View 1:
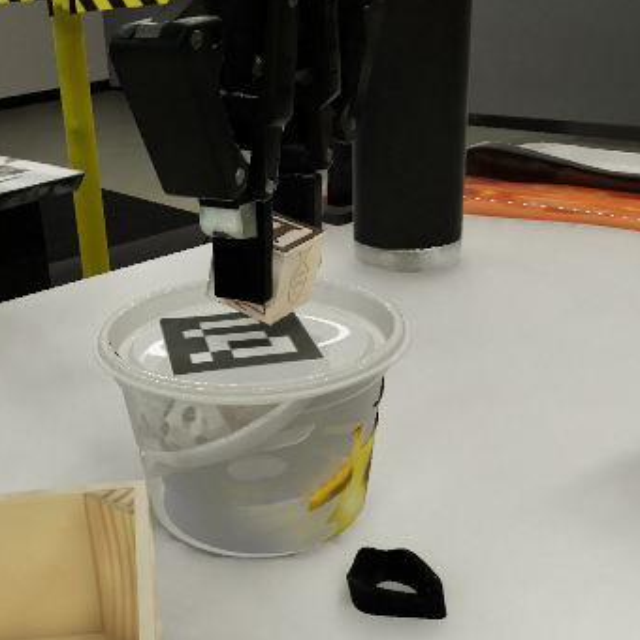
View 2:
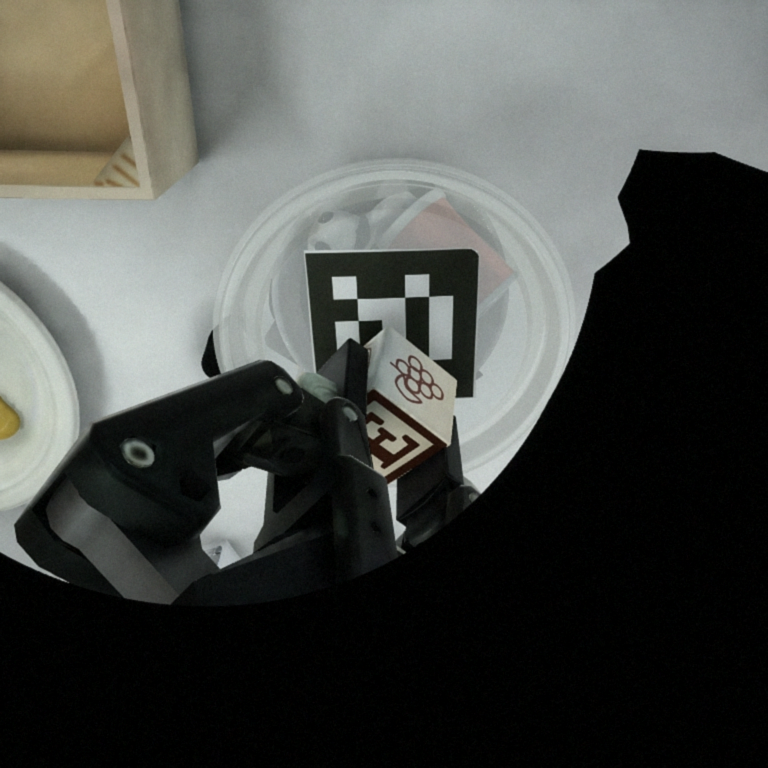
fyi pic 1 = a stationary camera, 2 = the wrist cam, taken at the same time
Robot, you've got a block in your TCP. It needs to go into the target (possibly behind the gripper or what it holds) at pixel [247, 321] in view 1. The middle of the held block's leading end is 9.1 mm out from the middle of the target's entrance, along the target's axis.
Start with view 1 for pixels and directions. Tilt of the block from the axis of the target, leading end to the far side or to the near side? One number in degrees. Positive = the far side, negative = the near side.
7.8
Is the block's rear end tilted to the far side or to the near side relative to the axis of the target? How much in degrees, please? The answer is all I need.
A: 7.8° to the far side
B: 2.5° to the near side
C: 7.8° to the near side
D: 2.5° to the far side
C
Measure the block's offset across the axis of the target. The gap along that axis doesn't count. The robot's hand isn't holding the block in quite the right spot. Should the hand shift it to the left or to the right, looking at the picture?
It should shift it to the left.
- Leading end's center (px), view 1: (258, 298)
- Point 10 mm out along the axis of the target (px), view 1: (245, 297)
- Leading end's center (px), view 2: (392, 376)
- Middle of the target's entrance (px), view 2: (395, 351)
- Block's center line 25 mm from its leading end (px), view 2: (381, 430)
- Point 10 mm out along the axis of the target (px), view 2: (395, 365)
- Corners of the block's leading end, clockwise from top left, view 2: (329, 373), (388, 323), (458, 379), (396, 423)
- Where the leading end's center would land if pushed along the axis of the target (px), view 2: (392, 363)
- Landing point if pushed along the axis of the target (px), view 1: (259, 321)
